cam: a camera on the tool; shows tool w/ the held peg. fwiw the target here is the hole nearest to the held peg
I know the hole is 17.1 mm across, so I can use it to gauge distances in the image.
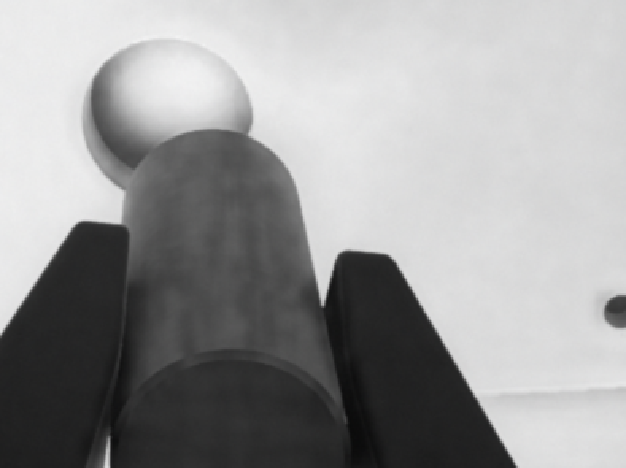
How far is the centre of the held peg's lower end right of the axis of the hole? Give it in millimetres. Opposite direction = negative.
6

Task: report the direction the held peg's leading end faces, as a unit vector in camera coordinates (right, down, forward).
[-0.02, -0.40, 0.92]

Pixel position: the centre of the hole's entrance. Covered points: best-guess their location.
(167, 121)

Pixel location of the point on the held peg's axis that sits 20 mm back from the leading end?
(217, 296)

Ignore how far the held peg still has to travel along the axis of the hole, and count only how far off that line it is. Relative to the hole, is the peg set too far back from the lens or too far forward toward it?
Too far back from the lens, 1 mm.

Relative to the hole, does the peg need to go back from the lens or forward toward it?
Forward toward the lens, 1 mm.

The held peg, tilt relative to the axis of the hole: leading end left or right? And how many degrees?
5 degrees left

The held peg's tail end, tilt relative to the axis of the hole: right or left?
right

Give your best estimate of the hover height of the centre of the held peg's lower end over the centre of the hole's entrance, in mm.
22

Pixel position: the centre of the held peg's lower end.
(211, 212)

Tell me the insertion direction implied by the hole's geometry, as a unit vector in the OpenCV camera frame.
[0.06, -0.39, 0.92]

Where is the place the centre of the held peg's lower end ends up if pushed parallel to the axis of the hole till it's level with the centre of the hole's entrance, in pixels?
(222, 142)
